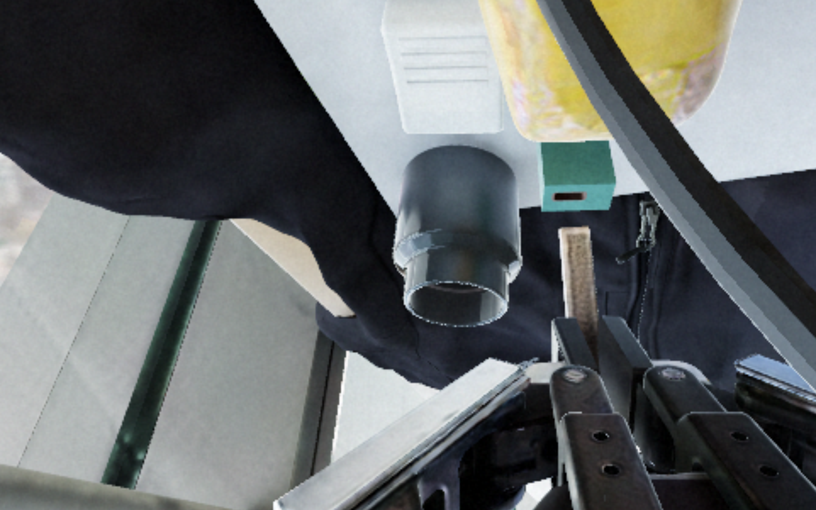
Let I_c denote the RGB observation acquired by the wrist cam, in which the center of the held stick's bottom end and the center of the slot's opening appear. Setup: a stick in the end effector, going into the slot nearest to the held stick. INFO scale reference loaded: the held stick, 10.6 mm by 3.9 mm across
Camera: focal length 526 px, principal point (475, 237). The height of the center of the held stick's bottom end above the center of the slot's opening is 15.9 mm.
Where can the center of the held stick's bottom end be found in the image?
(573, 228)
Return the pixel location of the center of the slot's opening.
(569, 196)
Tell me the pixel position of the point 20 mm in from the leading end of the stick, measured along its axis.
(578, 281)
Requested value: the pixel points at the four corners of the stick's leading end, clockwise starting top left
(558, 227), (589, 225), (588, 229), (558, 231)
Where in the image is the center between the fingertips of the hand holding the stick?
(586, 345)
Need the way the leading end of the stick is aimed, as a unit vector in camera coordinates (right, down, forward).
[-0.01, -0.91, 0.41]
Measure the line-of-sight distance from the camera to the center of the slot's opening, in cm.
20.2 cm
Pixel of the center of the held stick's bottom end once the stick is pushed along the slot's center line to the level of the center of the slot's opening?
(569, 193)
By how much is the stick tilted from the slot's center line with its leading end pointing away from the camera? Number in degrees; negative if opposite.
-9
